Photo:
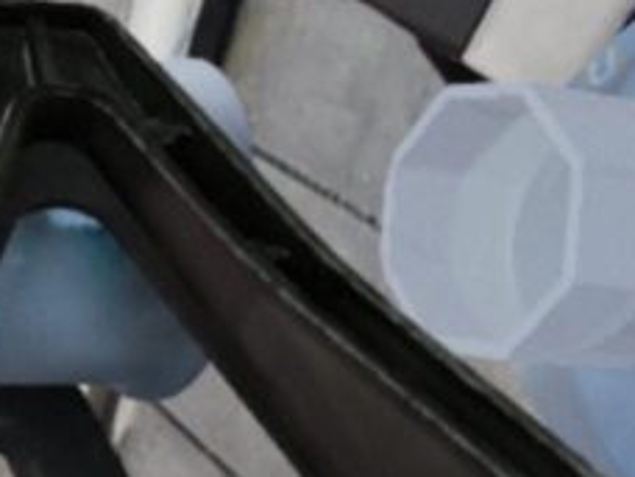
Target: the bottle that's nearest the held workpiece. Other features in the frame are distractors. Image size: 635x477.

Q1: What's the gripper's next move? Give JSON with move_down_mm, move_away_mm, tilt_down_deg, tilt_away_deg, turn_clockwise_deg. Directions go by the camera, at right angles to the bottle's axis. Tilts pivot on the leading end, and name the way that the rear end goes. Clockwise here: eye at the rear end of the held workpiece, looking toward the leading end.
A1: {"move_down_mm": -5.3, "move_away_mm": -12.0, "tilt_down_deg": 0, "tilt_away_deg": -8, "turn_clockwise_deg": 0}
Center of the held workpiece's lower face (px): (166, 228)
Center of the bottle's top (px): (474, 216)
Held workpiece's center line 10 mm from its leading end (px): (70, 216)
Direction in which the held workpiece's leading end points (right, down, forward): [0.93, 0.13, 0.36]
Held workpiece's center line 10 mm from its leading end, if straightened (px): (76, 217)
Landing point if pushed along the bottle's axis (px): (385, 257)
